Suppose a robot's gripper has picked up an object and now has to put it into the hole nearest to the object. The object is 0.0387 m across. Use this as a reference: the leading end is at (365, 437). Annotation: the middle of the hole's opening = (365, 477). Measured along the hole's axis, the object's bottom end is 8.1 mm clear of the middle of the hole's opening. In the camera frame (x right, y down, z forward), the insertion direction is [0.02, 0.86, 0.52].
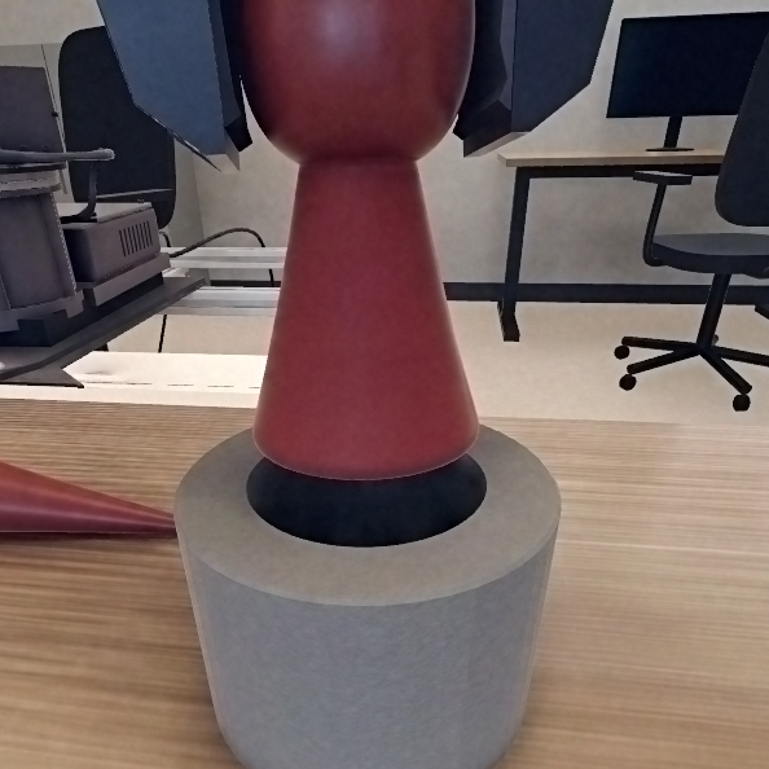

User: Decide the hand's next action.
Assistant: Swing the object's top 4 degrees closer to the camera, pivoting on its leading end. Then slide it straight in.

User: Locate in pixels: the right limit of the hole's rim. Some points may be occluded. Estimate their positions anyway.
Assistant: (485, 475)

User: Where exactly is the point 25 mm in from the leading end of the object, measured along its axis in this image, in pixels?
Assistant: (362, 287)

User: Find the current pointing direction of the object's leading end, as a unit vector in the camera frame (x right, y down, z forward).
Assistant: [0.03, 0.89, 0.46]

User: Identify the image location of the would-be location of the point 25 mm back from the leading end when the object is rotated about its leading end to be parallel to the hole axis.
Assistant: (363, 289)

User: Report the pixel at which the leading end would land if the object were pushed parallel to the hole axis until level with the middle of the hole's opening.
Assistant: (366, 477)
